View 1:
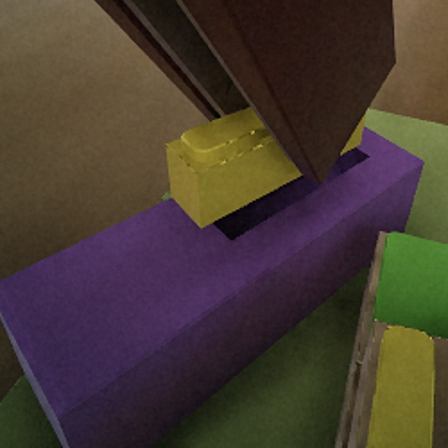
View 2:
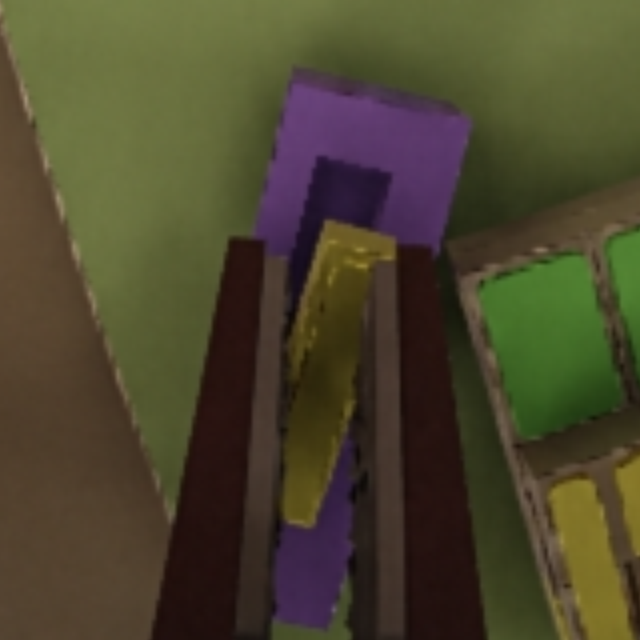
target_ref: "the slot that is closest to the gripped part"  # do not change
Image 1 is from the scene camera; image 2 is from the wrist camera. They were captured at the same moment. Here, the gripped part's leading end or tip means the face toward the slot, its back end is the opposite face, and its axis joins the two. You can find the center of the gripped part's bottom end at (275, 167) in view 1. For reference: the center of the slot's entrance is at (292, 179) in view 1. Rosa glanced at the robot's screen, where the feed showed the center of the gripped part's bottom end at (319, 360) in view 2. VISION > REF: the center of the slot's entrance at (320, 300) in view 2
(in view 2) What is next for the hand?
Roll the gripped part 3° counterclockwise, as seen from its back end. Move the gripped part 5.3 mm towards the camera. Then push it straight in.

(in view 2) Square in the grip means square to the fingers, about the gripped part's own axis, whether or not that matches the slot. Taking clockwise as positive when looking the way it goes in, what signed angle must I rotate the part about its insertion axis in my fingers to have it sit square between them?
-13°

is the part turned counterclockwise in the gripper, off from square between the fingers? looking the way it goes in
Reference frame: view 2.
no

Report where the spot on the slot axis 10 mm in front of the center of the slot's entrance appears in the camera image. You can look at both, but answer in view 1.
(296, 132)

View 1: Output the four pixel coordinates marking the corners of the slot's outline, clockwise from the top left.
(196, 208), (336, 135), (370, 156), (231, 240)

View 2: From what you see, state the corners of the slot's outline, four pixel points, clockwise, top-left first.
(316, 155), (393, 173), (323, 435), (250, 419)

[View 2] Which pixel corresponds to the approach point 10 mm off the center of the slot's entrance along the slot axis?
(322, 326)

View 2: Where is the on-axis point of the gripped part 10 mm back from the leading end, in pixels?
(320, 393)

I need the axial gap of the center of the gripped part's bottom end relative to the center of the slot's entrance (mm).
6.0 mm

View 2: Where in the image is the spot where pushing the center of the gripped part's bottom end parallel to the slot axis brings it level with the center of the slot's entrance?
(318, 344)

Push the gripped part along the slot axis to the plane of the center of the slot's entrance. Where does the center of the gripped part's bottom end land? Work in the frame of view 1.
(273, 195)
